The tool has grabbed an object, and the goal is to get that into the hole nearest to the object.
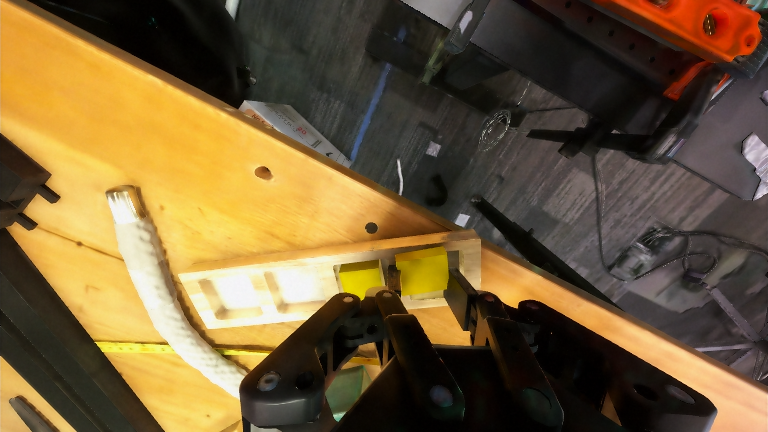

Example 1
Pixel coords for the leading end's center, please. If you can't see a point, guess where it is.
(421, 267)

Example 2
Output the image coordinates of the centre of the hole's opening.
(435, 276)

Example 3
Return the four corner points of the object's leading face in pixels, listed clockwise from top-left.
(394, 254), (443, 245), (447, 279), (400, 286)

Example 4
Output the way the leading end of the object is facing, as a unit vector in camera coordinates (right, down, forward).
[0.00, -0.34, 0.94]

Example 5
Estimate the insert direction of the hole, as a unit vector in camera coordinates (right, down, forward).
[0.03, -0.37, 0.93]

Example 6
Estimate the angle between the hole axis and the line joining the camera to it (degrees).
37

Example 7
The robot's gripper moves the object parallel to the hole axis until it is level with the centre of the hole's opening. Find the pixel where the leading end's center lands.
(420, 264)

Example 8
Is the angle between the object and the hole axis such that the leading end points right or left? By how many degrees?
2 deg left

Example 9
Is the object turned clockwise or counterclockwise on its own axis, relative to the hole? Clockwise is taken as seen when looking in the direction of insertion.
counterclockwise

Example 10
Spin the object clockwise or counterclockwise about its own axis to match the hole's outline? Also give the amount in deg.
3 deg clockwise

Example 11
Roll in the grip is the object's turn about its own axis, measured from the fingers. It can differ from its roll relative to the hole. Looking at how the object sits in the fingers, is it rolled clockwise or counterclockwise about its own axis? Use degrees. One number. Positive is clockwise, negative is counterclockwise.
-14

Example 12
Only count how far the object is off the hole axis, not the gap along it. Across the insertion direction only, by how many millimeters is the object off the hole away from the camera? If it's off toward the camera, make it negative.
-12.4 mm

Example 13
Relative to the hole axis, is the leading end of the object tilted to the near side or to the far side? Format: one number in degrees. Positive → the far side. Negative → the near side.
+1

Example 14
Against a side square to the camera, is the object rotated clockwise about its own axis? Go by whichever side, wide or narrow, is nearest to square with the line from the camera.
yes
